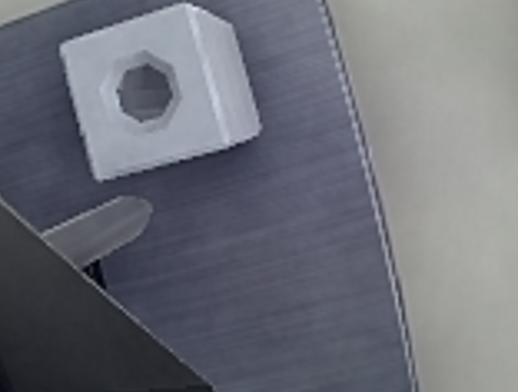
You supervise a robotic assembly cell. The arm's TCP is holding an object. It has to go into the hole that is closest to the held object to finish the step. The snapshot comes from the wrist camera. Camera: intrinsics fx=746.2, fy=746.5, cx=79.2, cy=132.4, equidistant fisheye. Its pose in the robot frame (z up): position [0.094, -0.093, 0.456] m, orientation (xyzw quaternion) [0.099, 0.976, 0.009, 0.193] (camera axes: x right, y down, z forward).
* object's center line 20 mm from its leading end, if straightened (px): (100, 230)
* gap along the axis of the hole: 4.6 mm
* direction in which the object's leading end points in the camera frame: [0.56, -0.17, 0.81]
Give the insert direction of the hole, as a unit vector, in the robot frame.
[0.00, 0.00, -1.00]
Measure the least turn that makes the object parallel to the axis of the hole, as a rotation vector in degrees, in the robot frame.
[4, -13, 0]
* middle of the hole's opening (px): (140, 93)
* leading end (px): (145, 207)
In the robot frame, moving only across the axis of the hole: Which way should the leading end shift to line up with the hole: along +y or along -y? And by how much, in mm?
-y, 17.9 mm
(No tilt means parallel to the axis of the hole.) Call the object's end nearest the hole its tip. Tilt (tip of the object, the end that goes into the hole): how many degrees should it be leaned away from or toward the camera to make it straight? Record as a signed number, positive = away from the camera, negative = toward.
14°
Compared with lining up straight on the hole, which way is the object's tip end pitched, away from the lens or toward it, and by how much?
Toward the lens, 14°
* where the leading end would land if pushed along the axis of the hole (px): (153, 203)
